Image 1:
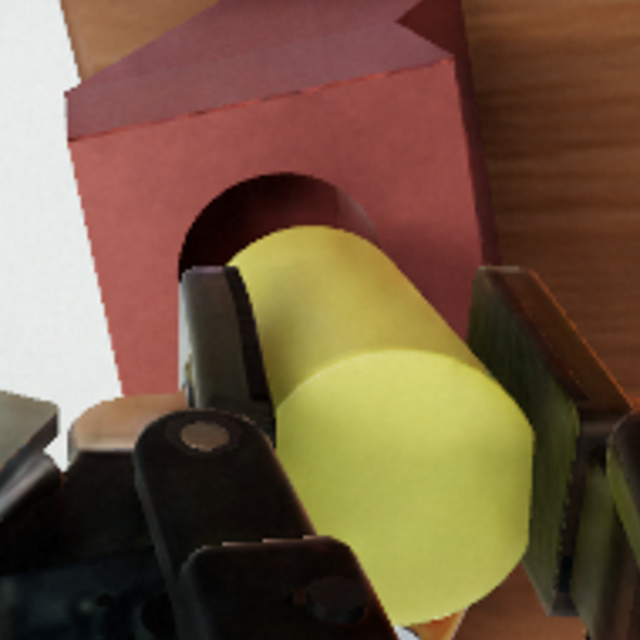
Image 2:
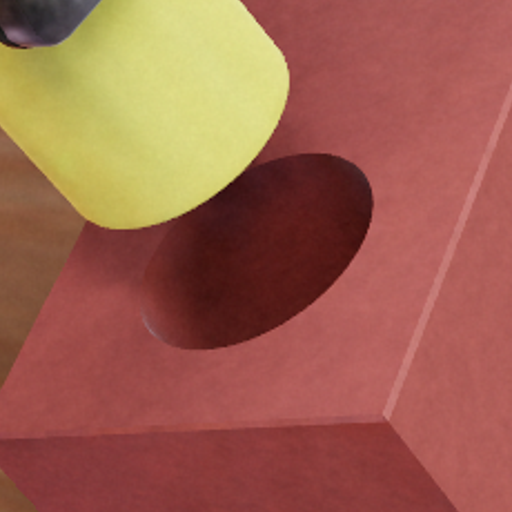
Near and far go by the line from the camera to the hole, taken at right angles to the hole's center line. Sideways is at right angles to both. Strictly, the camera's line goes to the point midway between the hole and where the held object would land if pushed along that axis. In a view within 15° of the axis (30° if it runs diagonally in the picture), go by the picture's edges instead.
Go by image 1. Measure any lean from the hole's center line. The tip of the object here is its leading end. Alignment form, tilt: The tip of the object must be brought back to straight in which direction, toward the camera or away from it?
The tip must be brought back 4° toward the camera.

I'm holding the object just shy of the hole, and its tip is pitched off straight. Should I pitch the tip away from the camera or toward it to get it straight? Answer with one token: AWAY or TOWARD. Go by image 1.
TOWARD

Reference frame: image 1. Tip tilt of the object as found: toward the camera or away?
As found, the tip is tilted 4° away from the camera.

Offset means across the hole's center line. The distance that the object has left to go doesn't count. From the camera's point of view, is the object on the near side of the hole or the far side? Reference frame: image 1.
The far side.

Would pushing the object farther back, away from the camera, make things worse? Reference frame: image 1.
Yes
